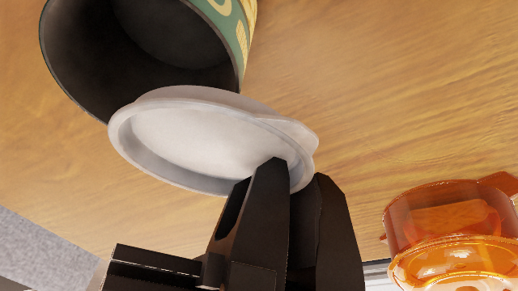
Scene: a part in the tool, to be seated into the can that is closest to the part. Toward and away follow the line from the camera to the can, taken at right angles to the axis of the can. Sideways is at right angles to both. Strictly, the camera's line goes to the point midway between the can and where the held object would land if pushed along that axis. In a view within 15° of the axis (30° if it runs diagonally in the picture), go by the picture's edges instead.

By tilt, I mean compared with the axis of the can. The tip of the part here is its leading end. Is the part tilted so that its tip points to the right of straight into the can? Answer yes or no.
no
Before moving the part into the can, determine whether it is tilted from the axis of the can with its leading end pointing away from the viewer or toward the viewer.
Toward
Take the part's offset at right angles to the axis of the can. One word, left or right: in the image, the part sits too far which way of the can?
right
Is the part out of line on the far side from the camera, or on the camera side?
On the far side from the camera, 5 mm.
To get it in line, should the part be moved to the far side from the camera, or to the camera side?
To the camera side, 5 mm.
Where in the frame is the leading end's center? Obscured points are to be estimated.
(217, 140)
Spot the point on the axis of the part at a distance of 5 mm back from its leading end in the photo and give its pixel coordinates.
(214, 153)
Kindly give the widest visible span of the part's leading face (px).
179 px
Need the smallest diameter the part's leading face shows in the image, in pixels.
84 px
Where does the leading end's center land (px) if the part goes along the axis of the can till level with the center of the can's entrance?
(222, 119)
